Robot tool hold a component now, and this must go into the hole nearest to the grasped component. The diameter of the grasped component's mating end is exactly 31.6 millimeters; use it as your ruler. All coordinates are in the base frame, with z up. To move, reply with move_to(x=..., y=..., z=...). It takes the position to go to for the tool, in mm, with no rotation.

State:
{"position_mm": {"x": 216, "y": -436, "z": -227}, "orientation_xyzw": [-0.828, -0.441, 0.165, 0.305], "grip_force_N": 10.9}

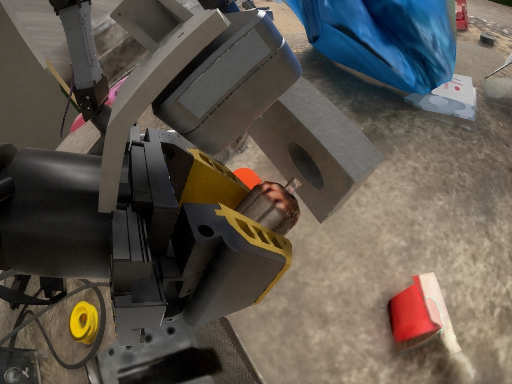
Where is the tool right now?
{"x": 216, "y": -436, "z": -227}
